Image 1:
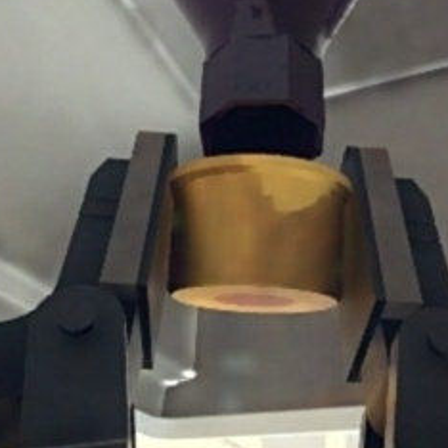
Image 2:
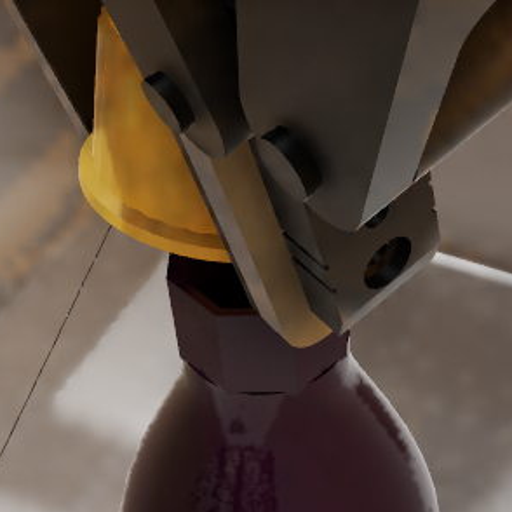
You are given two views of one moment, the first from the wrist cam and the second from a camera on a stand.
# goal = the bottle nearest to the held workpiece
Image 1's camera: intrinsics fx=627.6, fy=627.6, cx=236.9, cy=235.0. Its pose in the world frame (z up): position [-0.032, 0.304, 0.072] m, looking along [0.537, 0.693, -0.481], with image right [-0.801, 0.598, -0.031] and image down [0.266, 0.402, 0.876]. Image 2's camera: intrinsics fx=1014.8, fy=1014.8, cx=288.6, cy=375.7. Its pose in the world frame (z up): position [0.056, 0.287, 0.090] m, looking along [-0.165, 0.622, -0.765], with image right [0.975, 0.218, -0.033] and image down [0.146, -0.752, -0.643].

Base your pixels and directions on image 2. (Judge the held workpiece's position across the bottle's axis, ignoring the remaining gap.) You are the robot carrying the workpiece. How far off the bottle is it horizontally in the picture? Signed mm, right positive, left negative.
-4.5 mm
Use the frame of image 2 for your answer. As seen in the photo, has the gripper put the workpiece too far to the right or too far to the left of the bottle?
It has put it too far to the left.
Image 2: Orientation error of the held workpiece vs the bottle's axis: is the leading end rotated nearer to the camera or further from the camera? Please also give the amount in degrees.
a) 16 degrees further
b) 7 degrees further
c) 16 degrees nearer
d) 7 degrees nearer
d
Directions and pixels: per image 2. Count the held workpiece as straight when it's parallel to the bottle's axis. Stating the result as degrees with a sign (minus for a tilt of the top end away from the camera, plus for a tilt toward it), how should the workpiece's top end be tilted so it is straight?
+7°
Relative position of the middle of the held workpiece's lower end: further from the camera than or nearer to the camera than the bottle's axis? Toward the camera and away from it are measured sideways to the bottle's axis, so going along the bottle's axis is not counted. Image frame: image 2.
nearer
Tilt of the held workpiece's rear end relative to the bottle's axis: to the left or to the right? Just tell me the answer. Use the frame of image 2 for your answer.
right
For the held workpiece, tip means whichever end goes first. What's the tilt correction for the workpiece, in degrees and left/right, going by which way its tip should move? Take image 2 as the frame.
12° right
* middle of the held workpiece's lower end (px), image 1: (258, 189)
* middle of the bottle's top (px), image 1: (262, 140)
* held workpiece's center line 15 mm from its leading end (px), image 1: (255, 272)
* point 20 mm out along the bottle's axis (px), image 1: (260, 228)
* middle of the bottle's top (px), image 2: (257, 250)
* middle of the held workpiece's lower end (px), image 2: (216, 182)
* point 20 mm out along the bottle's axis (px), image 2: (248, 129)
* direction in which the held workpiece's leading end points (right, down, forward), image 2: [-0.16, 0.74, 0.66]
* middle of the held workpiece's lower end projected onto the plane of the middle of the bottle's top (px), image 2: (226, 273)
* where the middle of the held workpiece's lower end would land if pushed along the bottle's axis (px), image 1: (260, 121)
